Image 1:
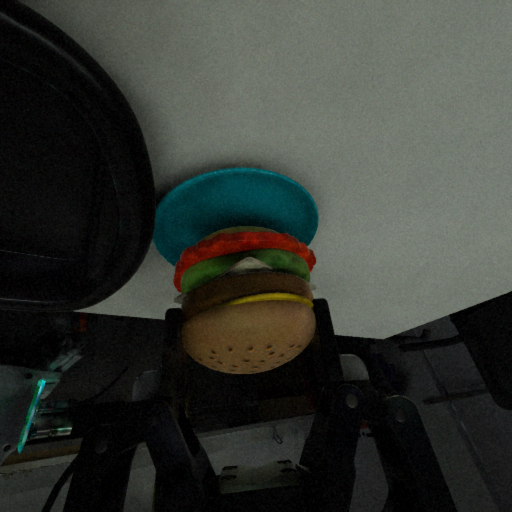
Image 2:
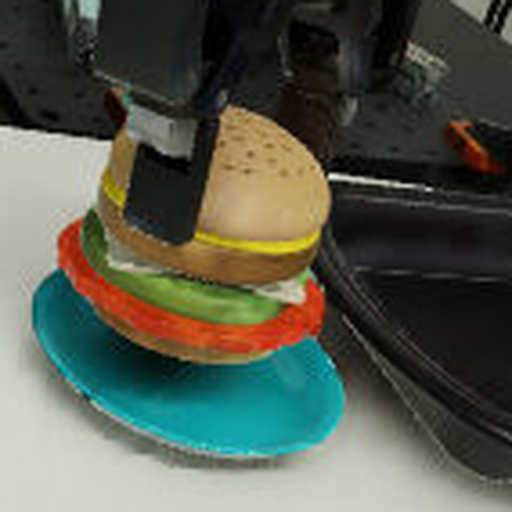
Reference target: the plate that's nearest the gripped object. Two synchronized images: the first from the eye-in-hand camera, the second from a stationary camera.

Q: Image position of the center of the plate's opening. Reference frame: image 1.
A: (237, 238)

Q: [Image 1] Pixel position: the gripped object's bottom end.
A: (238, 255)

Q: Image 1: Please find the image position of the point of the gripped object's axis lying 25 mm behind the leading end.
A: (242, 293)

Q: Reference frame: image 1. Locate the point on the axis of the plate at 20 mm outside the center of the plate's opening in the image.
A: (241, 265)

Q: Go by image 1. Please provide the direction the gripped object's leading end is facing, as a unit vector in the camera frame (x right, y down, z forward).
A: [-0.13, -0.86, 0.50]

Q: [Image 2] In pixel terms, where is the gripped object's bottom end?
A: (182, 312)

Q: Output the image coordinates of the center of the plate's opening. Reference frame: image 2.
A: (188, 345)

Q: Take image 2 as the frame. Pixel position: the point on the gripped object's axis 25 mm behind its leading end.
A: (201, 239)

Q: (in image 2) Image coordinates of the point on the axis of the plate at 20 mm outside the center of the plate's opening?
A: (208, 291)

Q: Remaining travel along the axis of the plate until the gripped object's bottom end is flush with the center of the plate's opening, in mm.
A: 8.1 mm

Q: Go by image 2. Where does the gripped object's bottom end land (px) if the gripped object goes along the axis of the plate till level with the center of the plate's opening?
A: (174, 333)

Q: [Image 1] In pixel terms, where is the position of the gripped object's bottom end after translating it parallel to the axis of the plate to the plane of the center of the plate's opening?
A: (237, 244)

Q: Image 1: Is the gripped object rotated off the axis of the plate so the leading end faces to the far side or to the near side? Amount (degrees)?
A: near side, 5°

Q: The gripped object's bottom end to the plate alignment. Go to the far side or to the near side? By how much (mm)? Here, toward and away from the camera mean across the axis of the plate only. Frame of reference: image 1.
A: near side, 6.3 mm

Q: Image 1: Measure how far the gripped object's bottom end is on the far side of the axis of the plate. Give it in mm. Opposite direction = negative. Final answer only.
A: 6.3
